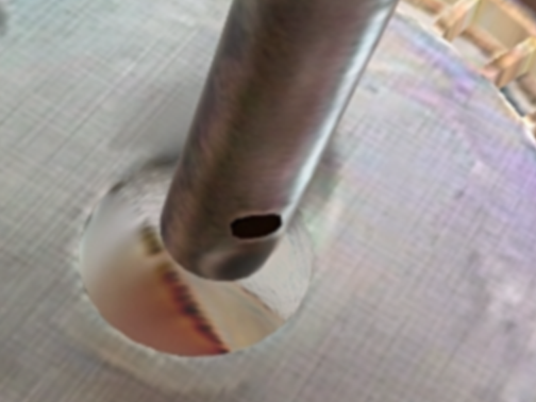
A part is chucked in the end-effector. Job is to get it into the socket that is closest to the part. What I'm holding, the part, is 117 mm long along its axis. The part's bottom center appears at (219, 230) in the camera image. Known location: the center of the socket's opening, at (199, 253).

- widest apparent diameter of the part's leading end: 121 px
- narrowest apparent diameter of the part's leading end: 102 px
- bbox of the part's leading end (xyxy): [158, 179, 279, 282]
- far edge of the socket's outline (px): (211, 158)
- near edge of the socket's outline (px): (186, 357)
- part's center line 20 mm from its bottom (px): (255, 143)
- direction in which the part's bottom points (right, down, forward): [-0.41, 0.51, 0.76]
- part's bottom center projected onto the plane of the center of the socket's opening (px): (216, 252)
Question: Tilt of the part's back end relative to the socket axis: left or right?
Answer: right
